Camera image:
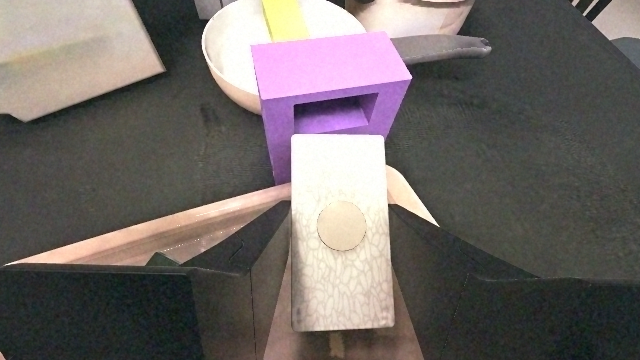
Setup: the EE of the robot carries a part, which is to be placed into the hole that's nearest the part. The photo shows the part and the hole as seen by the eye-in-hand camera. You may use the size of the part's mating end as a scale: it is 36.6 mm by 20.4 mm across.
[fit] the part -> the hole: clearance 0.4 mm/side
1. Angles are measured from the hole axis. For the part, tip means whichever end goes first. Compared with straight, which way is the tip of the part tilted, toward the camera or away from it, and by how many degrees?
Toward the camera, 14°

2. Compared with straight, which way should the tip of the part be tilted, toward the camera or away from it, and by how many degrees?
Away from the camera, 14°

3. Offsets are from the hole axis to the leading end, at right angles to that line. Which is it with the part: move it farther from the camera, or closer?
Move it farther from the camera, 1.1 mm.

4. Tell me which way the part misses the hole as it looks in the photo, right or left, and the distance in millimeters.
Left, 3.8 millimeters

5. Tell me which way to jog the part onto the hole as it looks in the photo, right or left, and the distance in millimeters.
Right, 3.8 millimeters

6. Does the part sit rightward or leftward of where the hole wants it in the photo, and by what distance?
Leftward, 3.8 mm

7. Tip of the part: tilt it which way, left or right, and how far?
17° to the left

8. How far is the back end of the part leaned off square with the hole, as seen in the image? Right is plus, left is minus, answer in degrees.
-17°

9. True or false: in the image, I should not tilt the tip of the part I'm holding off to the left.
False

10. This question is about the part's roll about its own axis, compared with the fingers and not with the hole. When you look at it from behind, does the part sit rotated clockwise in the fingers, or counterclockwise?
clockwise
